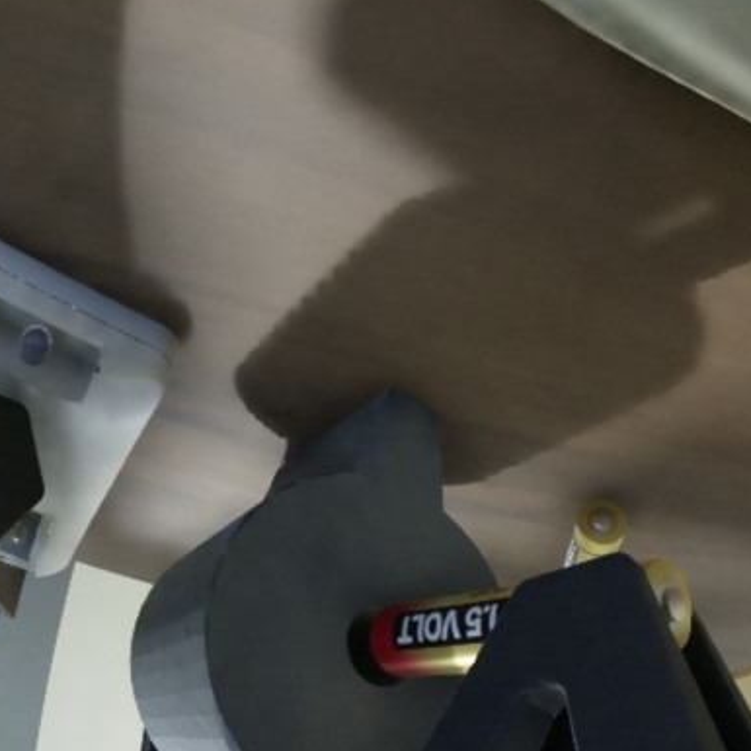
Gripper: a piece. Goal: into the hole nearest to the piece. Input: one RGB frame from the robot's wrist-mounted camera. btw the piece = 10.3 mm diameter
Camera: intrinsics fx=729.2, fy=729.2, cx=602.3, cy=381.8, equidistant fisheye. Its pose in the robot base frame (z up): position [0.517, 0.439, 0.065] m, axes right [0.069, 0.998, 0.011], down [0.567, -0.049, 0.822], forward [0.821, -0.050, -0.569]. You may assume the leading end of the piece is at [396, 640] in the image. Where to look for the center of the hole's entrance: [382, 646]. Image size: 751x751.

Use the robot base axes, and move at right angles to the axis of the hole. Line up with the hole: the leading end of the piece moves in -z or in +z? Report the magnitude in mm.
1 mm +z

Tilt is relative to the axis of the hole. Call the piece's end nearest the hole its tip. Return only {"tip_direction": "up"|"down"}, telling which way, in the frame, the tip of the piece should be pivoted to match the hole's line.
{"tip_direction": "down"}

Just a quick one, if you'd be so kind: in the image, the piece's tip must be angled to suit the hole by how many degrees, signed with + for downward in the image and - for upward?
+6°

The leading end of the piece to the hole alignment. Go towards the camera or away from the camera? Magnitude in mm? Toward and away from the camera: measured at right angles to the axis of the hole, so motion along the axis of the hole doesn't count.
2 mm towards

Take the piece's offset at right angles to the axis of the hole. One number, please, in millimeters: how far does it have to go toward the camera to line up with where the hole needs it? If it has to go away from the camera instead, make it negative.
+2 mm

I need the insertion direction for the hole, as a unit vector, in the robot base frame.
[0.62, -0.78, 0.00]

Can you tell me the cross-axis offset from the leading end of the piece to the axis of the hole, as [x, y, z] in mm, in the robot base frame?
[-1.2, -1.0, 1.2]

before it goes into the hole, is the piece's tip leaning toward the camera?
yes

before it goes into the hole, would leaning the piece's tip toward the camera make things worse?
yes
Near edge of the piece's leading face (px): [369, 647]
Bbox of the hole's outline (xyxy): [346, 606, 416, 687]
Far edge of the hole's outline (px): [414, 638]
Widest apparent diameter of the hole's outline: 82 px
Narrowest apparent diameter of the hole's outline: 68 px
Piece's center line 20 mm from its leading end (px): [502, 629]
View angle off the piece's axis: 41°
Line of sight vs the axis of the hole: 33°
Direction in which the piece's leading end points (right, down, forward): [-0.83, 0.29, 0.48]
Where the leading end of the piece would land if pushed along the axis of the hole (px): [392, 641]
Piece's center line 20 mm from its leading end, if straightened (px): [486, 617]
